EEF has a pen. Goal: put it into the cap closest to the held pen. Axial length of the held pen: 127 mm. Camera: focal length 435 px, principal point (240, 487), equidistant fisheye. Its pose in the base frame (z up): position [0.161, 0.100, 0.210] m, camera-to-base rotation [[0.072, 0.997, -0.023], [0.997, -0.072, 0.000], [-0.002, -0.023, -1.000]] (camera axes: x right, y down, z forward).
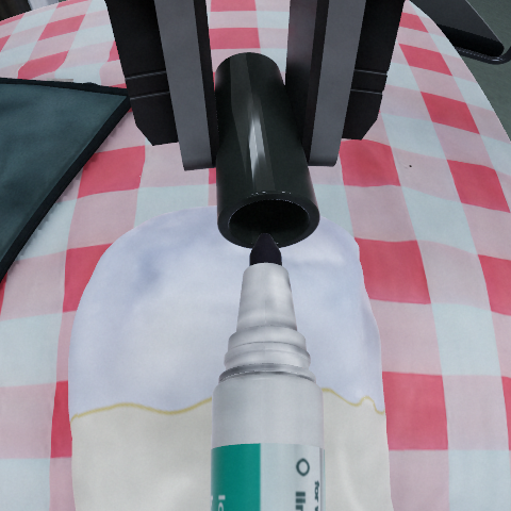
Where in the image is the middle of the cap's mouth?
(269, 224)
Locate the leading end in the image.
(265, 235)
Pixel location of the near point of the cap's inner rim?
(266, 200)
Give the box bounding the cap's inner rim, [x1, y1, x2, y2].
[229, 200, 309, 244]
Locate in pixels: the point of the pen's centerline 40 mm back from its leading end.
(267, 483)
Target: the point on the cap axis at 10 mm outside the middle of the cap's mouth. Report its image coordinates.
(275, 276)
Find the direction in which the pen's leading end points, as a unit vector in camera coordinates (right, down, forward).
[0.00, -1.00, 0.04]
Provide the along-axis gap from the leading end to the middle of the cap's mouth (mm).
1.0 mm
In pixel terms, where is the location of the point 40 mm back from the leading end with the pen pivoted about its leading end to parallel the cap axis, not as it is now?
(289, 483)
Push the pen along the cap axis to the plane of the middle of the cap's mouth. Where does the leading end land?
(264, 230)
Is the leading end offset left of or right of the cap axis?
left
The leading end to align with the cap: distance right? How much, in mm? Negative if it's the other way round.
0.9
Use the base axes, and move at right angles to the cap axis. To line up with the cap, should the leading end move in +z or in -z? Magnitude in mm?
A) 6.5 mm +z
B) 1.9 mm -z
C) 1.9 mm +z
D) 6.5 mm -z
C
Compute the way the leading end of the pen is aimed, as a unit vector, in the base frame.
[-1.00, 0.08, -0.02]
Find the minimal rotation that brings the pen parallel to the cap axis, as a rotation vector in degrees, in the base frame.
[0, 1, 4]
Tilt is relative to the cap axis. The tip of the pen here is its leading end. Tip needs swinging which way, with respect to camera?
Toward the camera.
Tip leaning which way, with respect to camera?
Away from the camera.
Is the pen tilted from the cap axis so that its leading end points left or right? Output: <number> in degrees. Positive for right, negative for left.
4
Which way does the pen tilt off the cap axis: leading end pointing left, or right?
right
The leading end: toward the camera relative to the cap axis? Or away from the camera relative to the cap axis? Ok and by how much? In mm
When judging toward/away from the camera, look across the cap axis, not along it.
away, 1.8 mm
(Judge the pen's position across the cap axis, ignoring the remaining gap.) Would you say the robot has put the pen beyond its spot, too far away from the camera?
Yes
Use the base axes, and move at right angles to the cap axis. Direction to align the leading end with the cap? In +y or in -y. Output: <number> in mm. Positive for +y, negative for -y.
0.7
